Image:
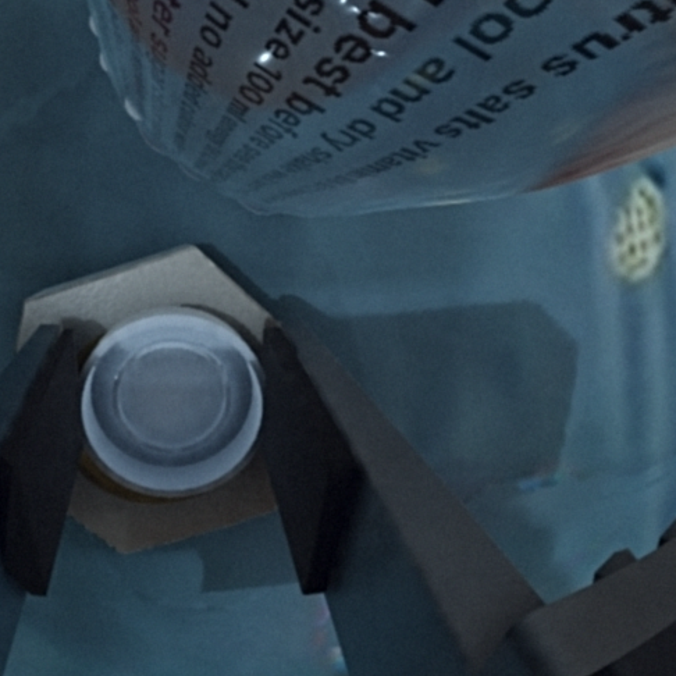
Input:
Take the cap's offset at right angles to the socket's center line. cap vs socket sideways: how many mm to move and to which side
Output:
3.3 mm, left
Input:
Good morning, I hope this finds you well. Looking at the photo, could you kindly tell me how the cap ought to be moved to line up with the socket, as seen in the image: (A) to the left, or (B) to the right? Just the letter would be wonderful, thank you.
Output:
A
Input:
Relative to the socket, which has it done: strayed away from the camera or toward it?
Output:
toward
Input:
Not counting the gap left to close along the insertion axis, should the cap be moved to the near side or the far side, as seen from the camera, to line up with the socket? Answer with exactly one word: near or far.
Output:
far
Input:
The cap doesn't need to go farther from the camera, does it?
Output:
Yes, it does.
